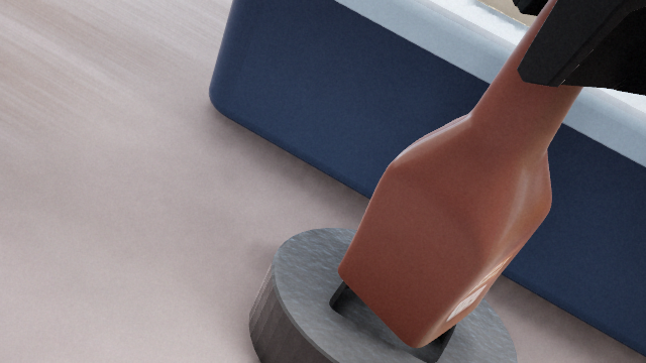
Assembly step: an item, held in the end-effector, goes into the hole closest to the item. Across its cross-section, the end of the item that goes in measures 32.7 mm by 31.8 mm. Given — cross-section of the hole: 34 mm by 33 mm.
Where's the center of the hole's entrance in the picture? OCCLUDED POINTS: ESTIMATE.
(397, 308)

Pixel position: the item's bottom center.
(408, 288)

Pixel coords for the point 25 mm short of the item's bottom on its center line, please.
(447, 227)

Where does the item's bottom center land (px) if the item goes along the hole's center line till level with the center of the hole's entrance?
(397, 308)

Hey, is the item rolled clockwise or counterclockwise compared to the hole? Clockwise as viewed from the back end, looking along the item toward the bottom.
clockwise

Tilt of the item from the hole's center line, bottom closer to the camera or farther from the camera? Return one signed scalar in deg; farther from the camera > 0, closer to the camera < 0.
+13

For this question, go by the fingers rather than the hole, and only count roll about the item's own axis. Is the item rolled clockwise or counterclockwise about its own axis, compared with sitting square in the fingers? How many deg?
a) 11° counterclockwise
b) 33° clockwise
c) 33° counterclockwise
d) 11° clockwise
c

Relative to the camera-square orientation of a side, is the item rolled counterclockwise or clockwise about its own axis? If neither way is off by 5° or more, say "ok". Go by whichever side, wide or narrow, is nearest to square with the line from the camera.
clockwise
